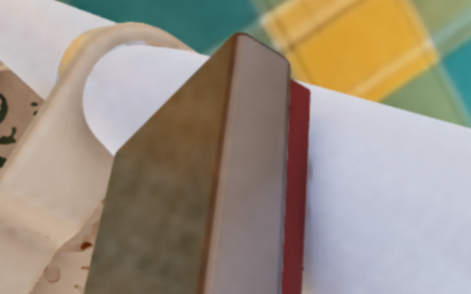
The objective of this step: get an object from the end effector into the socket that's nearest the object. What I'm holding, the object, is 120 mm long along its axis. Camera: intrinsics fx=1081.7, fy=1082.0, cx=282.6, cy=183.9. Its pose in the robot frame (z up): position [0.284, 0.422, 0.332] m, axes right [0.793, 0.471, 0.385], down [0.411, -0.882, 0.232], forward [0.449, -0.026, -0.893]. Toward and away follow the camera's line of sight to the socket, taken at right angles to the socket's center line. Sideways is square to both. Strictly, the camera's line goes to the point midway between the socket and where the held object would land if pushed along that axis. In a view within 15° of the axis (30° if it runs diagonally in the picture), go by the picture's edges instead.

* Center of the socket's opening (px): (140, 98)
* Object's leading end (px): (136, 99)
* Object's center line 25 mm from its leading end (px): (193, 128)
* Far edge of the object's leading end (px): (181, 127)
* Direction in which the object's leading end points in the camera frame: [-0.39, -0.20, 0.90]
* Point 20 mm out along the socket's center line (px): (183, 123)
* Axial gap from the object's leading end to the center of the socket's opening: 4.4 mm
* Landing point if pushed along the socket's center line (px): (128, 94)

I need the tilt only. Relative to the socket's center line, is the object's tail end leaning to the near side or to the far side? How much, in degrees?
1 degree to the near side

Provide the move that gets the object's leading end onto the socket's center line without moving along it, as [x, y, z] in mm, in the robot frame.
[1.9, 0.4, 0.0]

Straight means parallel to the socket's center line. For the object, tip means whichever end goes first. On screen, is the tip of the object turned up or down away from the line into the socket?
down

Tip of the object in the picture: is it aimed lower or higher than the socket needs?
lower

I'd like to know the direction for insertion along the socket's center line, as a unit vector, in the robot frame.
[0.00, 0.00, -1.00]

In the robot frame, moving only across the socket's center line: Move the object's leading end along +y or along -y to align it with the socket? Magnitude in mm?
0.4 mm +y

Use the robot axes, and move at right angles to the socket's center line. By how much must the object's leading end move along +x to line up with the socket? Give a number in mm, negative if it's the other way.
1.9
